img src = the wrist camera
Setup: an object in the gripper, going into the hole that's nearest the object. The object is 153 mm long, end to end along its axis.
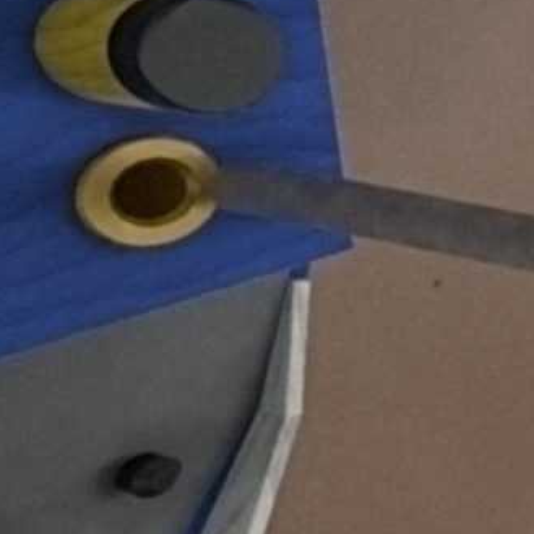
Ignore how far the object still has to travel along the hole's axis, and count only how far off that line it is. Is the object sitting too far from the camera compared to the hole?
Yes

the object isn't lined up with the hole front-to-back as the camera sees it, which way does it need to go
forward, toward the camera

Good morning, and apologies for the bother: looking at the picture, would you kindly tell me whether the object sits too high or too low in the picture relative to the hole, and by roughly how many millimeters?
Too high, by 3.2 mm

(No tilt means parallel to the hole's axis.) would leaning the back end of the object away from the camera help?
no

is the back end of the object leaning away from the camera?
yes

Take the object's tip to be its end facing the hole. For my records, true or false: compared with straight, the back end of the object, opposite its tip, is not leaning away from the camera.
False
